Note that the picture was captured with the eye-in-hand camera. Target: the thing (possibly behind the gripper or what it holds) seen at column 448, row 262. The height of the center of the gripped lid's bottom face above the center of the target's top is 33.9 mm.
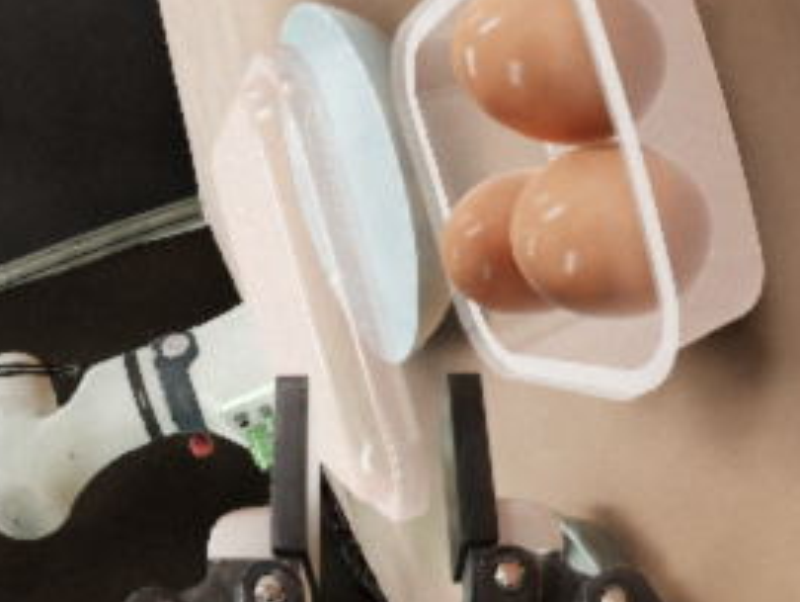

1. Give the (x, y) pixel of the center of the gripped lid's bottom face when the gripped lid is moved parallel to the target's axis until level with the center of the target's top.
[442, 246]
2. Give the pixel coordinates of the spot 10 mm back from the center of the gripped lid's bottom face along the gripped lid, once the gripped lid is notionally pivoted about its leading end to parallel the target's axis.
[278, 297]
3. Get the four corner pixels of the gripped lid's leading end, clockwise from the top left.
[300, 10], [450, 543], [329, 440], [236, 126]
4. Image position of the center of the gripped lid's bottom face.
[317, 285]
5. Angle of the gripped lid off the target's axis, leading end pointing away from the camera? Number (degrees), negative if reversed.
1
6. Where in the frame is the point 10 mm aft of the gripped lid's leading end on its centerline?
[278, 297]
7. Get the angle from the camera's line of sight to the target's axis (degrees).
69
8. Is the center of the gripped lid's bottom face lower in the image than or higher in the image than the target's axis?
Higher
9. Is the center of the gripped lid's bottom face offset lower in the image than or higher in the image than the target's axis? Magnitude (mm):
4 mm higher
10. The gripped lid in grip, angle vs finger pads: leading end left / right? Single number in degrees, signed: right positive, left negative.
68
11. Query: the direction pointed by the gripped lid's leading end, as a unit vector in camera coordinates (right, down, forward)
[0.91, -0.34, 0.25]
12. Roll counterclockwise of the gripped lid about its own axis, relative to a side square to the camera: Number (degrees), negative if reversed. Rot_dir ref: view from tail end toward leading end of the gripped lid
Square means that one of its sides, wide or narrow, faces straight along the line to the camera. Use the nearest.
-4
